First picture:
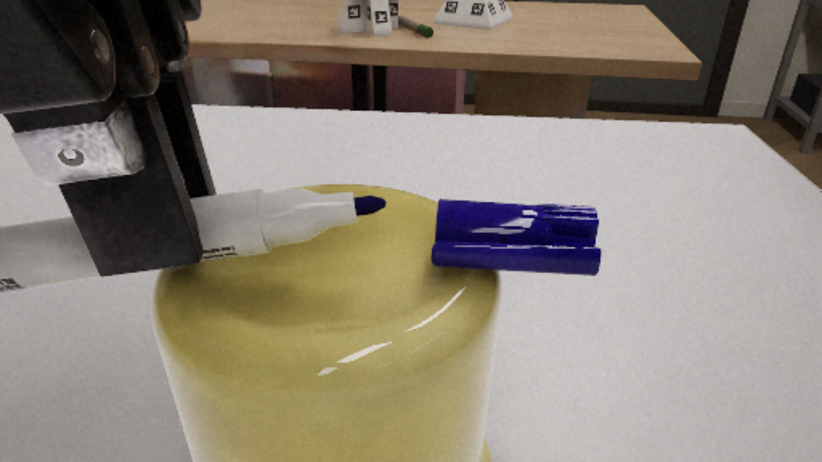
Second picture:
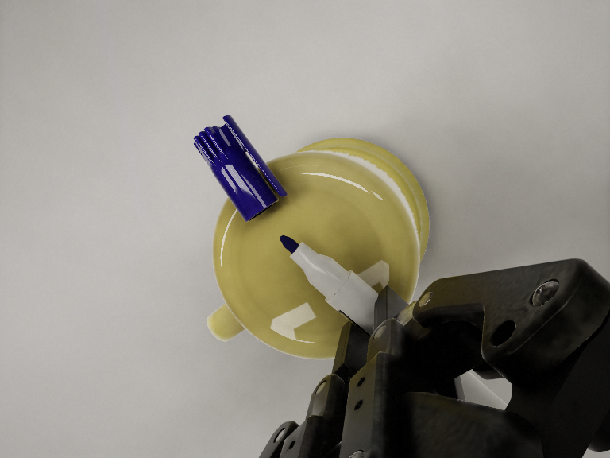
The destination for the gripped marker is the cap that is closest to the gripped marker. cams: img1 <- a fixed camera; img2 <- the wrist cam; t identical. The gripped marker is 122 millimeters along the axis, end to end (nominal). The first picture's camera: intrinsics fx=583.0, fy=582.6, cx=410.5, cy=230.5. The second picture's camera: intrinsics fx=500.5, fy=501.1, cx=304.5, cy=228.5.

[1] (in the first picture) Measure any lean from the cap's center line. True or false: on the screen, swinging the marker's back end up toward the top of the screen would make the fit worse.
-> False

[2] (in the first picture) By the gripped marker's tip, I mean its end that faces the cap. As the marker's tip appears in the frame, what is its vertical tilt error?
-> Tip tilted up

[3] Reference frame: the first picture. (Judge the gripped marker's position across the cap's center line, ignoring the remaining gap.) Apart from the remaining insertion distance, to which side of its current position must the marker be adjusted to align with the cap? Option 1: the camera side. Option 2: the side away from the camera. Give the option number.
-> 2

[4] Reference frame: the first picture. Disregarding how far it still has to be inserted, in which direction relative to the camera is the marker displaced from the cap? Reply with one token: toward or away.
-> toward

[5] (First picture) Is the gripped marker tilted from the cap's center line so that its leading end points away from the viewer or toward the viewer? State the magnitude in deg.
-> Away, 9.0°

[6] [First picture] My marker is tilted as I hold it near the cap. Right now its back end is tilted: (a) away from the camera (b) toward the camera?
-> b
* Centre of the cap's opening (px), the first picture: (437, 230)
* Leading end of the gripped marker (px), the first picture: (386, 202)
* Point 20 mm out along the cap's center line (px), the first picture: (357, 226)
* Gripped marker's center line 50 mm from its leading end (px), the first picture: (172, 234)
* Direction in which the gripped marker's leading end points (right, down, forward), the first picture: [0.99, -0.15, 0.06]
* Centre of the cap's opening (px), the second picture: (262, 211)
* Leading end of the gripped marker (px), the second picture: (280, 236)
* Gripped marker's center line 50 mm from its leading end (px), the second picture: (381, 322)
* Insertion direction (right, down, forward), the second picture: [-0.57, -0.82, -0.03]
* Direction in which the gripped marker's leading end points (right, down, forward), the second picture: [-0.76, -0.65, -0.06]
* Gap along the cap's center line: 11.8 mm
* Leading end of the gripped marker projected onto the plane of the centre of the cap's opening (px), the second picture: (262, 210)
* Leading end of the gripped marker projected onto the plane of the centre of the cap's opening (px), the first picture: (436, 205)

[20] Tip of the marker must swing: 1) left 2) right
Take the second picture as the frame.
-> 2

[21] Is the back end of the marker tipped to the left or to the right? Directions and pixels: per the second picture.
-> right
